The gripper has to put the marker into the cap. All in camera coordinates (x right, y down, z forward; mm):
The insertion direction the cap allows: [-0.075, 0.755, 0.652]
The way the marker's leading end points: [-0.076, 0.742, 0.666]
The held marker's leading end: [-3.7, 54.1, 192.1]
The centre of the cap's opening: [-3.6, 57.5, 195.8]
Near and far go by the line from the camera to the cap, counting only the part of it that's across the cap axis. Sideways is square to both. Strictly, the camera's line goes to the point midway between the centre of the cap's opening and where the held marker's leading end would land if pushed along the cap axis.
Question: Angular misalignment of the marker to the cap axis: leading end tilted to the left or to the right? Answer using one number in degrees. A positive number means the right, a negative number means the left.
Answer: 0

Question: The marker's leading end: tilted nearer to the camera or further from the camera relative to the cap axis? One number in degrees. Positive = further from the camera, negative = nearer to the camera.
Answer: 1

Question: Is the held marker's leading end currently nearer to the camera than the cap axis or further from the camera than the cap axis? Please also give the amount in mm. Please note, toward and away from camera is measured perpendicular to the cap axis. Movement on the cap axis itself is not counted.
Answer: 0.6 mm nearer

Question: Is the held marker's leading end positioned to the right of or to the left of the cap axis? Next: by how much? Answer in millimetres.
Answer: 0.4 mm left
